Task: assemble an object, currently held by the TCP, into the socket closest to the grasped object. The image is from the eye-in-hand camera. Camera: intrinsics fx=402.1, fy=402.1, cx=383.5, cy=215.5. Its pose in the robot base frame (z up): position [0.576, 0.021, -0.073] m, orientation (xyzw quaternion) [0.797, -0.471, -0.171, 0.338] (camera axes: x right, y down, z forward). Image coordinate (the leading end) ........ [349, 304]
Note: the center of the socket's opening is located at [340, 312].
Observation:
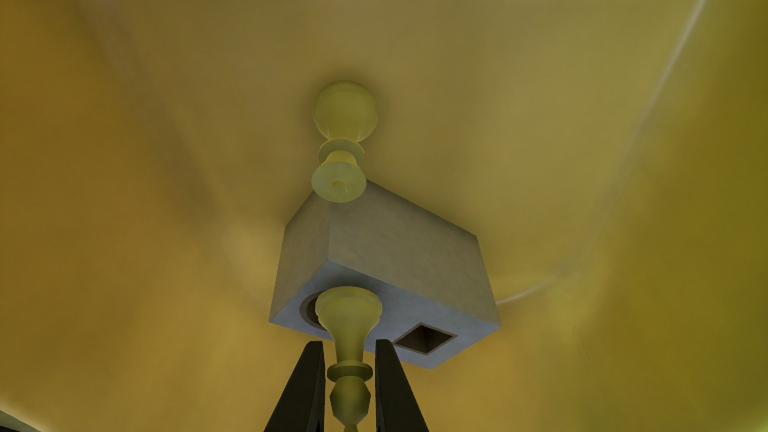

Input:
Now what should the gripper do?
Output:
Shift the object 2.1 mm left and 8.2 mm away from the camera. Then slide it straight in.
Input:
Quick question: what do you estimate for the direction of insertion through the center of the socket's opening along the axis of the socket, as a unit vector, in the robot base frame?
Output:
[0.00, 0.00, -1.00]
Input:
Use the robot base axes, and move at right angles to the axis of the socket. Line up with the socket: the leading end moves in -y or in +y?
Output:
-y
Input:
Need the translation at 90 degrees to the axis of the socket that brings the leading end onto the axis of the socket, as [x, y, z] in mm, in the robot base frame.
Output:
[-8.3, -1.6, 0.0]
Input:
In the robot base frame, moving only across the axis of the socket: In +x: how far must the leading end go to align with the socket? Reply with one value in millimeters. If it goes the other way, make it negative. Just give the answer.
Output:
-8.3
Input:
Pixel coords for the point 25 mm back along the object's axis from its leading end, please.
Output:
[347, 407]
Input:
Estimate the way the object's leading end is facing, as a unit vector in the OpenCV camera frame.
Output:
[-0.05, -0.71, 0.71]
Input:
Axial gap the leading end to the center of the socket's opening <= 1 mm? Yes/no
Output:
no
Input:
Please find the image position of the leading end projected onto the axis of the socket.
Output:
[340, 321]
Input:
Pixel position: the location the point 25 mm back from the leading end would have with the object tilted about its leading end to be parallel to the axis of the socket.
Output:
[347, 407]
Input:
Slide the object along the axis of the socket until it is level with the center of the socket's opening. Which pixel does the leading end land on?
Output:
[349, 295]
